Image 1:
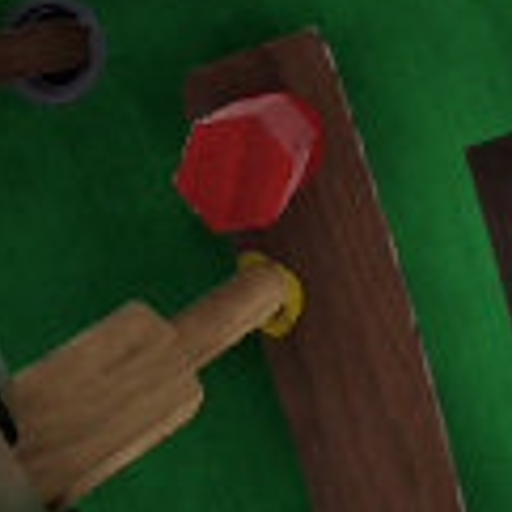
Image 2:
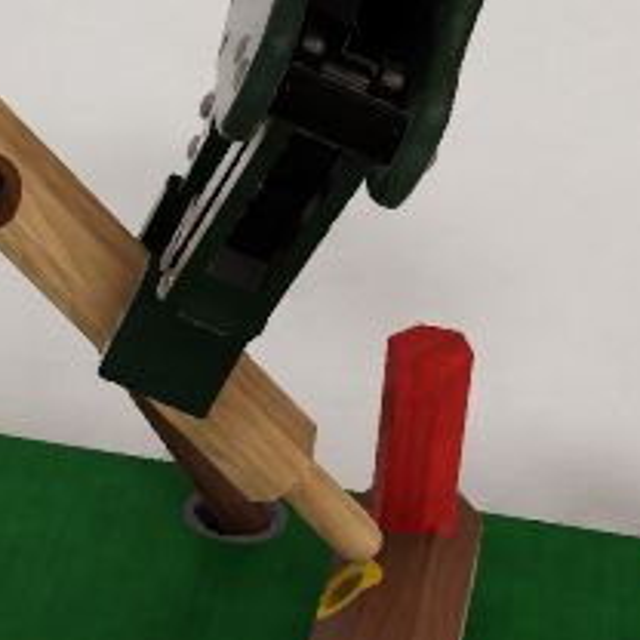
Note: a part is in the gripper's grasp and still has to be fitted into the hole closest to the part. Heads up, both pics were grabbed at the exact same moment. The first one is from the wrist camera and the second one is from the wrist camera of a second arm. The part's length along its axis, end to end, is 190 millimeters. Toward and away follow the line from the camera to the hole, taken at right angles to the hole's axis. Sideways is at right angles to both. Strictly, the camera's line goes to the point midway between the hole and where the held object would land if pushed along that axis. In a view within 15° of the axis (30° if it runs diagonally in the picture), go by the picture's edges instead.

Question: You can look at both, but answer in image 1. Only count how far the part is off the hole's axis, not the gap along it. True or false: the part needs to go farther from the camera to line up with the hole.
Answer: True

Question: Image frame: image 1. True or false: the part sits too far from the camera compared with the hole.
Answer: False

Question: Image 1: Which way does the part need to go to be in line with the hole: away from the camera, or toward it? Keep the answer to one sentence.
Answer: It needs to go away from the camera.

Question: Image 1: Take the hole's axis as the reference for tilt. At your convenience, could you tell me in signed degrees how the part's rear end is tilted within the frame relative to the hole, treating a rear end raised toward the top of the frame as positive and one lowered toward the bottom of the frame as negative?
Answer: -8.3°

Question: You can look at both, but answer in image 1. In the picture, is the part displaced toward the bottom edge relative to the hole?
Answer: No

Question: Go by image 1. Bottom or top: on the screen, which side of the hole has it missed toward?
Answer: top
